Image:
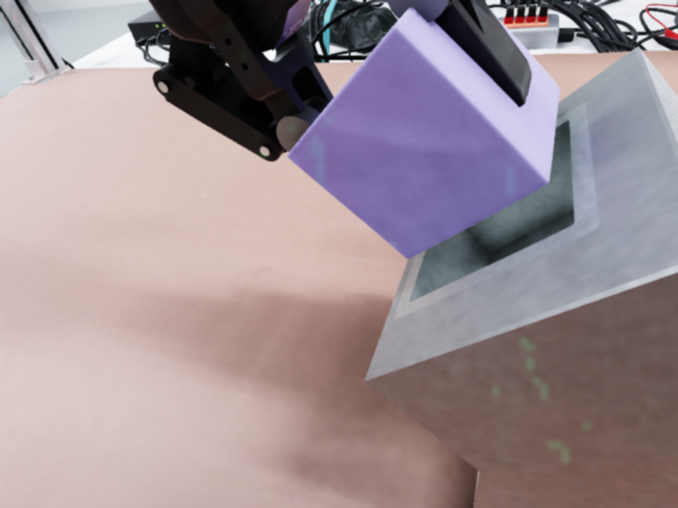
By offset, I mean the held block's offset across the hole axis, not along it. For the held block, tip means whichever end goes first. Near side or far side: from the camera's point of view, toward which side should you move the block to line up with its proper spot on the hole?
Near side
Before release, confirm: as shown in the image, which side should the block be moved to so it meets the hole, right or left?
Left
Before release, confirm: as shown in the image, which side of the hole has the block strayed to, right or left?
Right
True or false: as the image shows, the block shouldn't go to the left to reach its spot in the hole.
False
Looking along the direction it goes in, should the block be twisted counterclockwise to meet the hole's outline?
Yes.
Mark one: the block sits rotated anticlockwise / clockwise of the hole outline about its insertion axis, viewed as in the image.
clockwise
